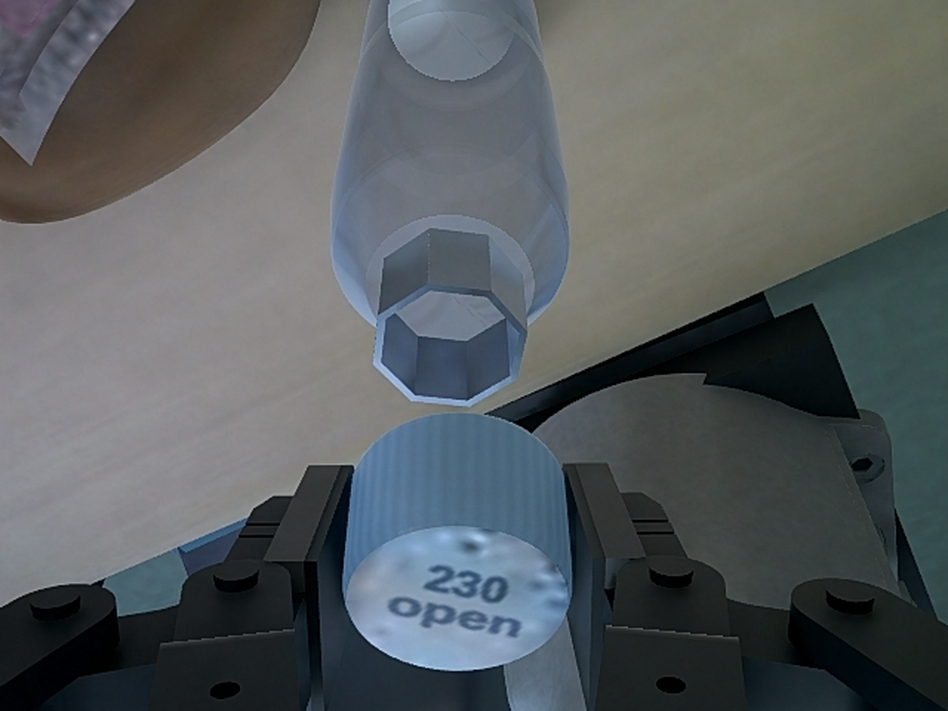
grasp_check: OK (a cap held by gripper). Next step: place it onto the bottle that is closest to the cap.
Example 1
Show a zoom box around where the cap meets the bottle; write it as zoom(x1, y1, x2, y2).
zoom(220, 121, 810, 711)
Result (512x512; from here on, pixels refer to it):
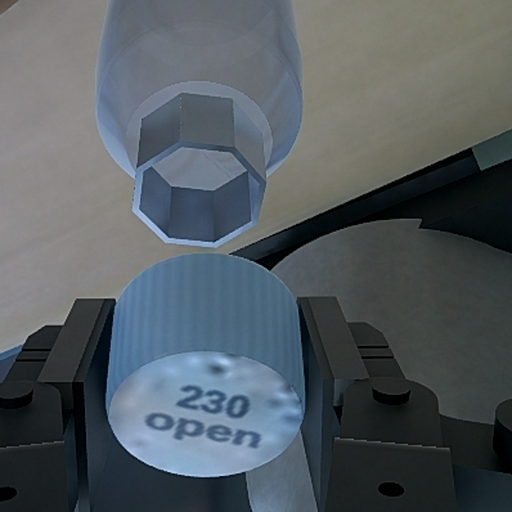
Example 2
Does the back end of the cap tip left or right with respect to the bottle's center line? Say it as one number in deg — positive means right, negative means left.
-0.6
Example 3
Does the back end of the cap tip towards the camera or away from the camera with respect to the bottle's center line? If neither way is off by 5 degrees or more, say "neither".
neither
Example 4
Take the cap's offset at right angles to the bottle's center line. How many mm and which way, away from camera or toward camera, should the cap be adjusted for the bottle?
5.1 mm toward the camera.
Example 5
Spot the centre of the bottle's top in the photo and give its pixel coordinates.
(198, 197)
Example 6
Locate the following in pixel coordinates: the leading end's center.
(206, 320)
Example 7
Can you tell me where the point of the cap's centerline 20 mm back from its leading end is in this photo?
(205, 407)
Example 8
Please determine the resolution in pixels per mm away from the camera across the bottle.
3.8
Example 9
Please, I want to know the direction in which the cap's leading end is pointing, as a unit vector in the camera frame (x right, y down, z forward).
[0.00, -0.60, 0.80]
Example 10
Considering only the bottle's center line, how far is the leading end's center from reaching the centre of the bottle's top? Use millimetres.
30.4 mm
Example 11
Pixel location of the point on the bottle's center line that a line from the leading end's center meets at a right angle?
(197, 300)
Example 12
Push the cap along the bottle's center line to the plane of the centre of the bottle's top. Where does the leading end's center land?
(206, 216)
